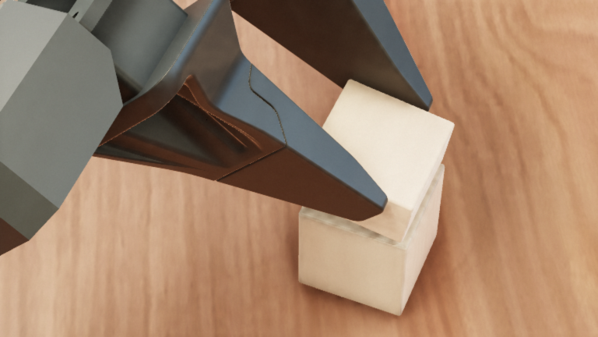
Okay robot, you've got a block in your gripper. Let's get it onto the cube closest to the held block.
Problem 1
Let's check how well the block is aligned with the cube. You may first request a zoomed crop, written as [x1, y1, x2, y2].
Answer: [260, 30, 520, 290]
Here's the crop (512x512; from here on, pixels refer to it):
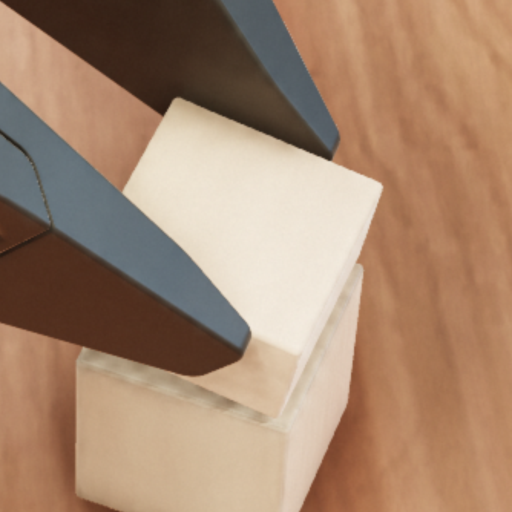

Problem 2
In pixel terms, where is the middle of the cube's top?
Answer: (220, 310)

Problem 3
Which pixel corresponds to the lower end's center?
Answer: (216, 291)

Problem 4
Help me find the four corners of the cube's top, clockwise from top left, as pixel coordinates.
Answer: (154, 198), (366, 262), (289, 430), (70, 359)

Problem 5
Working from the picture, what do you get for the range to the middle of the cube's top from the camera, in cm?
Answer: 37.1 cm

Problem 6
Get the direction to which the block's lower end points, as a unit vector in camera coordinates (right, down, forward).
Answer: [-0.12, 0.57, 0.81]

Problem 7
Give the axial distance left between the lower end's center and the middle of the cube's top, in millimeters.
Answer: 4.1

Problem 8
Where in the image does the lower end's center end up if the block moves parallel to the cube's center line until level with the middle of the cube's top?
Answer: (215, 311)

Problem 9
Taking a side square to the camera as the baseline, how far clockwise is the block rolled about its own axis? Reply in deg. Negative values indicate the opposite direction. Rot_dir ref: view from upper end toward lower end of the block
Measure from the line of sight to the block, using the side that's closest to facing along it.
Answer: 9

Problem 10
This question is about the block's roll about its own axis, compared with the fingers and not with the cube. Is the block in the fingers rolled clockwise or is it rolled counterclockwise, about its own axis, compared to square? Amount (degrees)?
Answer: 2 degrees clockwise

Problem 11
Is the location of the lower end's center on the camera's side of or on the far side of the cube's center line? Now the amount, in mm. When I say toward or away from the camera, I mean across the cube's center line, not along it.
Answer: 0.1 mm to the camera's side

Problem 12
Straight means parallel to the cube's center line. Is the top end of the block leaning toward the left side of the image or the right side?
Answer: Right side

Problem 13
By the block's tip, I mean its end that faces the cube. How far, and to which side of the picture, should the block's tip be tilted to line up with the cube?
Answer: 8° to the right

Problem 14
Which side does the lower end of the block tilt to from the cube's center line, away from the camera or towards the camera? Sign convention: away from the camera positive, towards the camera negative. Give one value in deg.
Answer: 4

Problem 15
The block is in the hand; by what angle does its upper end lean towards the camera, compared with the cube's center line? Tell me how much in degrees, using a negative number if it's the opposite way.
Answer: 4
